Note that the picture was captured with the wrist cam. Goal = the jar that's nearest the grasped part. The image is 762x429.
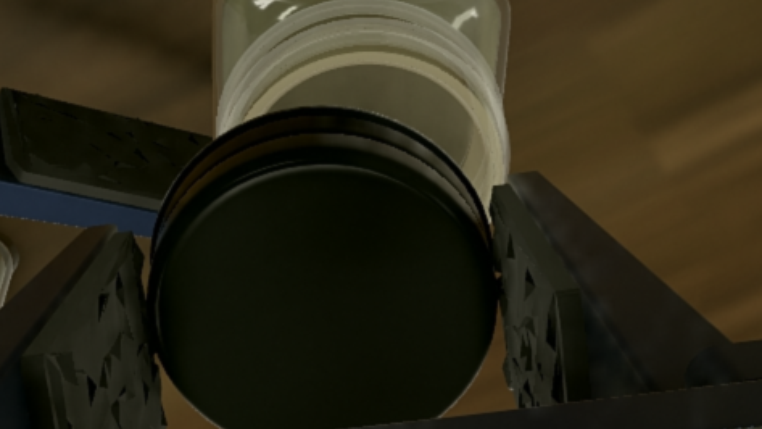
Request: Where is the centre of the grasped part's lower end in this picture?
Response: (322, 265)

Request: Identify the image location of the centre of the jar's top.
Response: (365, 180)

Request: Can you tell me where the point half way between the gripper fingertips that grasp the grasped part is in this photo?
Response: (325, 310)

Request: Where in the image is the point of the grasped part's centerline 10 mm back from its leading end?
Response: (322, 304)

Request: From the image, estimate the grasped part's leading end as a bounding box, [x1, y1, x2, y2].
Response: [151, 103, 492, 409]

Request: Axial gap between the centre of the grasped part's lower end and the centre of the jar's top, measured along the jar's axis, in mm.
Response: 12 mm

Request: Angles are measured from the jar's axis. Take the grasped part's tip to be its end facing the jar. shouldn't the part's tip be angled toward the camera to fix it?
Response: yes

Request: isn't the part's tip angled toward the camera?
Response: no

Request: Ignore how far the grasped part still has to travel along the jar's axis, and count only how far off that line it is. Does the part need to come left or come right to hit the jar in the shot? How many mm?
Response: Right, 6 mm

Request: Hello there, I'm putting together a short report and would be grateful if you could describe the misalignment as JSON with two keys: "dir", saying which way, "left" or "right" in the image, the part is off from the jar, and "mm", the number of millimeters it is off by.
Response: {"dir": "left", "mm": 6}

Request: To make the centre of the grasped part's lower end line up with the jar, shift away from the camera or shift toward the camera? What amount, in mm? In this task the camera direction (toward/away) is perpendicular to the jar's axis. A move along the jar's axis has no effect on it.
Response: Toward, 4 mm

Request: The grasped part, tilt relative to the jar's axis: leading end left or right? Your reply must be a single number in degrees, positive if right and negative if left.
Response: 1

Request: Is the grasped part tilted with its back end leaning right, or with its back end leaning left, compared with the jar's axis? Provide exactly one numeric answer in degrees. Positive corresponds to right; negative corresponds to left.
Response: -1
